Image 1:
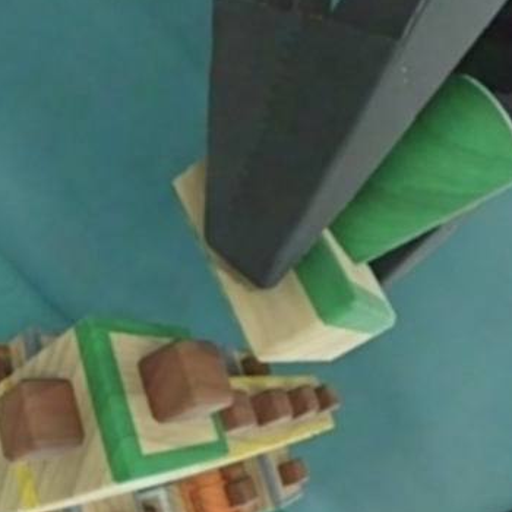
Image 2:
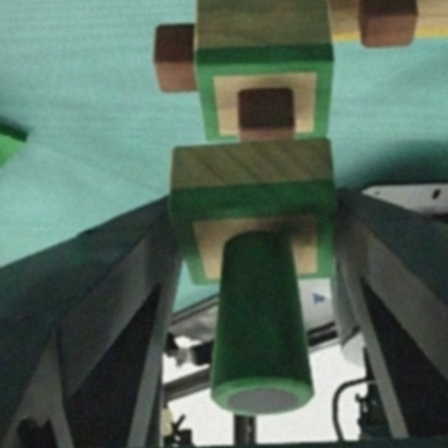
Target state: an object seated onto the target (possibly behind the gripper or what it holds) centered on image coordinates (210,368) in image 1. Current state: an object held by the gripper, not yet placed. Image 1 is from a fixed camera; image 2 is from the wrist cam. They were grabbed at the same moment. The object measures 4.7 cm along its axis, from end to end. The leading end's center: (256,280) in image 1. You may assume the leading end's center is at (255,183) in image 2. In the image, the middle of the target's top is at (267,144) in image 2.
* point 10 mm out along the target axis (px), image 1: (254,346)
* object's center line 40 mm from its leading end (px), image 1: (458,146)
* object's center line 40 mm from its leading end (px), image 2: (261,363)
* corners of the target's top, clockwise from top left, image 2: (238,129), (294,127), (294,158), (241,160)
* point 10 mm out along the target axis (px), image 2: (268,181)
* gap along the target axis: 16.1 mm
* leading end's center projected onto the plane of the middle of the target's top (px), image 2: (254,121)
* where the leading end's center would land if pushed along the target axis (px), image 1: (186,321)
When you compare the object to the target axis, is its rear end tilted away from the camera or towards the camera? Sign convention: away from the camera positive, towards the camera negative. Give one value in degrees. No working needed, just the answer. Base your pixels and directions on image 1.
1.3
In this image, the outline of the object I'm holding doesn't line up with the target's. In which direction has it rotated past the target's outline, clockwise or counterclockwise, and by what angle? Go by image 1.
Counterclockwise, 2.1°.
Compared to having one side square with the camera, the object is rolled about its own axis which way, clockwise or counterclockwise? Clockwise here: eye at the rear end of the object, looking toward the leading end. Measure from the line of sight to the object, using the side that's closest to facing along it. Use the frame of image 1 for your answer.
clockwise
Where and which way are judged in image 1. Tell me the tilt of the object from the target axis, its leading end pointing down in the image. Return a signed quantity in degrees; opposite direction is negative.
3.1
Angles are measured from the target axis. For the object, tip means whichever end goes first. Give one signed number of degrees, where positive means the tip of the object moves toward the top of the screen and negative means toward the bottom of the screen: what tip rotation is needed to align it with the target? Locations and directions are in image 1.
3.1
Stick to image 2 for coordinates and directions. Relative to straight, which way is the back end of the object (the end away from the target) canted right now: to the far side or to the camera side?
Camera side
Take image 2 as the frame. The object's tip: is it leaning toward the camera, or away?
away
